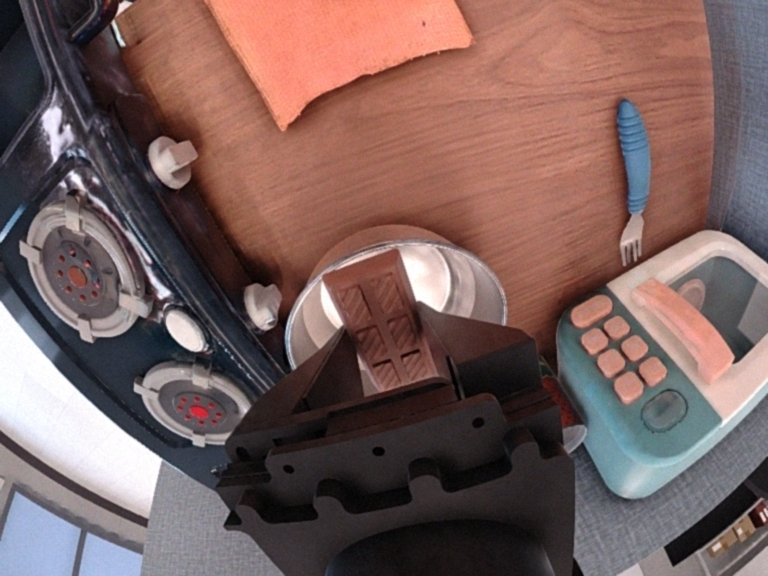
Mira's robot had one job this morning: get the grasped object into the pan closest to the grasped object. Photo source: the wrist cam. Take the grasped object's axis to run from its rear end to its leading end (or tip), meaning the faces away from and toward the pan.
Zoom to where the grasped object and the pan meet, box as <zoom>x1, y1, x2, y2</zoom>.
<zoom>120, 70, 590, 540</zoom>
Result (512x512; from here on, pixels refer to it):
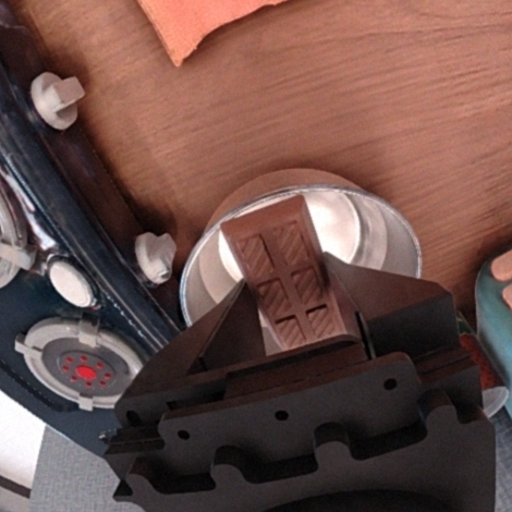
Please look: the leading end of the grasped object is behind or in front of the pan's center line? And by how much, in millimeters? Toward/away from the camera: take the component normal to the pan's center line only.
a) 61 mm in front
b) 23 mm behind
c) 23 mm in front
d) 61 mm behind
c
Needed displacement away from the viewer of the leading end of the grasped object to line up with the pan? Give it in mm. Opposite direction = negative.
23
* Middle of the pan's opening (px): (307, 300)
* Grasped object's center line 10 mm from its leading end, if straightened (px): (291, 291)
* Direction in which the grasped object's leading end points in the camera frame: [-0.13, -0.46, 0.88]
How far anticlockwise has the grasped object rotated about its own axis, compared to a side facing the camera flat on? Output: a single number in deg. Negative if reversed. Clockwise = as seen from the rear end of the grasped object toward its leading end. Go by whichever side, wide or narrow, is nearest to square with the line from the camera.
8
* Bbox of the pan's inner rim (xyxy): [185, 192, 416, 371]
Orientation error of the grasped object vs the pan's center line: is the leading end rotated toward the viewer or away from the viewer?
Away
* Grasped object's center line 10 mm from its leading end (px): (290, 289)
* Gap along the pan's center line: 6 mm
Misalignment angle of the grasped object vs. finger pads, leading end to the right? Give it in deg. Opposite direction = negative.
-2
